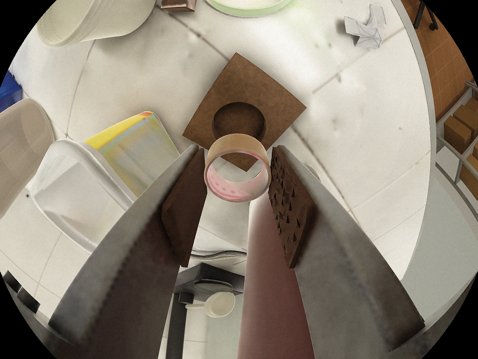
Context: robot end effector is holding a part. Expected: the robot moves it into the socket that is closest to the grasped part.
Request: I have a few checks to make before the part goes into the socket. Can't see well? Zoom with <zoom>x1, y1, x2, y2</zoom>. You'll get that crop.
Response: <zoom>160, 60, 300, 200</zoom>
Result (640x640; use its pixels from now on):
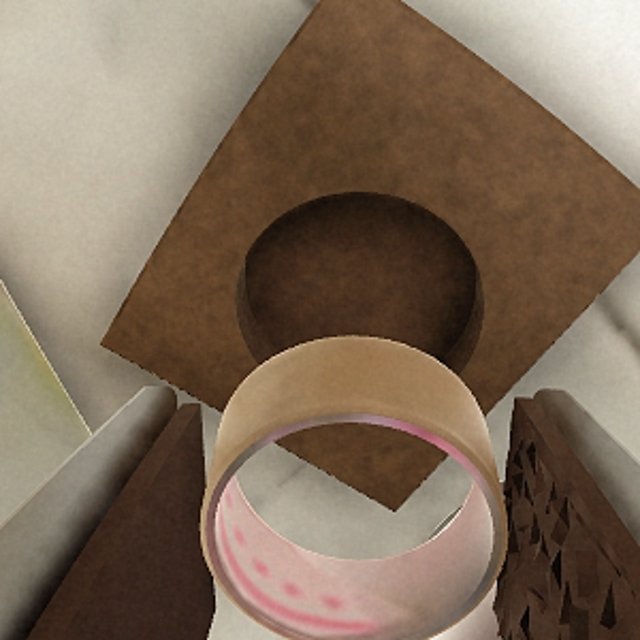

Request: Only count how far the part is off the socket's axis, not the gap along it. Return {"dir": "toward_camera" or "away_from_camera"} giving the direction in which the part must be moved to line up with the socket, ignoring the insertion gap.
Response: {"dir": "toward_camera"}

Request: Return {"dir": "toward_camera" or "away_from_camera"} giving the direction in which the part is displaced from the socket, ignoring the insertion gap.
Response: {"dir": "away_from_camera"}

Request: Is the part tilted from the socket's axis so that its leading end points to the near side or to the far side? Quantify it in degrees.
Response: 4 deg to the far side

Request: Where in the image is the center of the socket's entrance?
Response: (358, 312)

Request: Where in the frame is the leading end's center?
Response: (353, 463)

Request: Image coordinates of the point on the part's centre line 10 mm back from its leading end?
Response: (352, 512)

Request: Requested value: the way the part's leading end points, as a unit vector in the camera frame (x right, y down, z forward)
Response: [0.00, -0.60, 0.80]

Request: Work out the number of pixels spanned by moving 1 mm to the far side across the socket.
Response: 6.1

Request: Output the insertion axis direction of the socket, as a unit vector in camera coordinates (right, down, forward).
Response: [0.01, -0.65, 0.76]

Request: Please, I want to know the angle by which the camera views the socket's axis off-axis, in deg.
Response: 24

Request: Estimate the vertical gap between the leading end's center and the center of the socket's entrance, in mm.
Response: 33.4

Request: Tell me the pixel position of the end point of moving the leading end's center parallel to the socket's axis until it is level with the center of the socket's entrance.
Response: (357, 338)

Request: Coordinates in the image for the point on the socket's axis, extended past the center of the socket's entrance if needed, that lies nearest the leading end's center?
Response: (354, 431)
